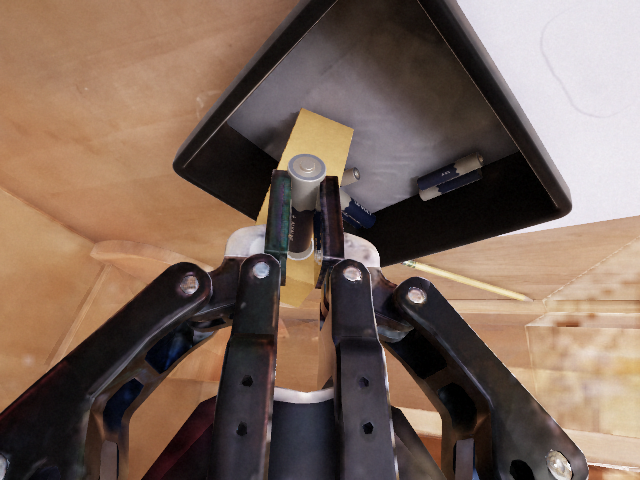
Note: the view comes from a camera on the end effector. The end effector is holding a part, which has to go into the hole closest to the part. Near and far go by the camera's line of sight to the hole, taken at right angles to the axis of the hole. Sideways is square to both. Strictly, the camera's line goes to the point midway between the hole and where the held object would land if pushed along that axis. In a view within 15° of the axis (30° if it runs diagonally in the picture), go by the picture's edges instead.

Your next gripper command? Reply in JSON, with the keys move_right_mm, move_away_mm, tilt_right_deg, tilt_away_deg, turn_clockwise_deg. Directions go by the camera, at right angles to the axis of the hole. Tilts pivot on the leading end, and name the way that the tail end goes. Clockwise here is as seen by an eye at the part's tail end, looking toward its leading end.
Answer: {"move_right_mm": 0.5, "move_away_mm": 0.2, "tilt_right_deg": 10, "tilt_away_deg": -1, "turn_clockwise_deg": 0}
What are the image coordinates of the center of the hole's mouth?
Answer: (296, 243)
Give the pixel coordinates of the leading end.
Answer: (296, 240)
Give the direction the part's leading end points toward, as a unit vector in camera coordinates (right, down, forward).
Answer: [-0.14, 0.54, 0.83]
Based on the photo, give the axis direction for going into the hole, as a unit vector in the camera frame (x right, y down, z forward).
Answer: [-0.29, 0.46, 0.84]
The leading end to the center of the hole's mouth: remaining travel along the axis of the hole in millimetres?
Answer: 2.4 mm
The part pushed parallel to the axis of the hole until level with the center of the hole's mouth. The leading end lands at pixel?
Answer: (295, 243)
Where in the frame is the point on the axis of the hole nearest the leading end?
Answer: (297, 241)
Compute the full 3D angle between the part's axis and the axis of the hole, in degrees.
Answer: 10
